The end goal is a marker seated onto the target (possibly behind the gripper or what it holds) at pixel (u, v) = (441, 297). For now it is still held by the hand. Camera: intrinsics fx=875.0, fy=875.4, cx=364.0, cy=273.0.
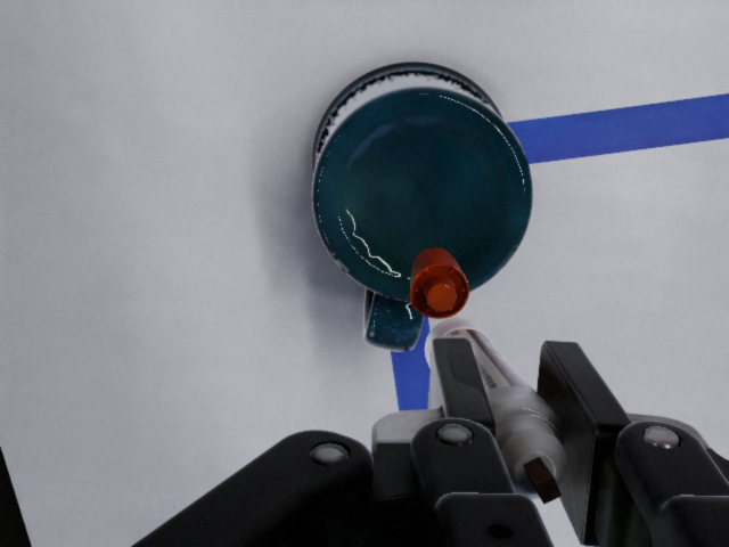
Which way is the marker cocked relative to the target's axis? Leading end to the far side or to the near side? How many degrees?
12° to the far side
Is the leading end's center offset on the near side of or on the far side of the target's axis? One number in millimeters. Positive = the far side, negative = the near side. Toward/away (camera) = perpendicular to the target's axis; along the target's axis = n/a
6.4
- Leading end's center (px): (456, 349)
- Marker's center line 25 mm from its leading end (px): (468, 368)
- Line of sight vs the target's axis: 21°
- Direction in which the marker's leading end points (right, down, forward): [-0.02, -0.10, 0.99]
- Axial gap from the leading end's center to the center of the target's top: 24.9 mm
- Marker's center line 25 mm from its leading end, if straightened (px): (466, 388)
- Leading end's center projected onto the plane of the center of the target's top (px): (447, 316)
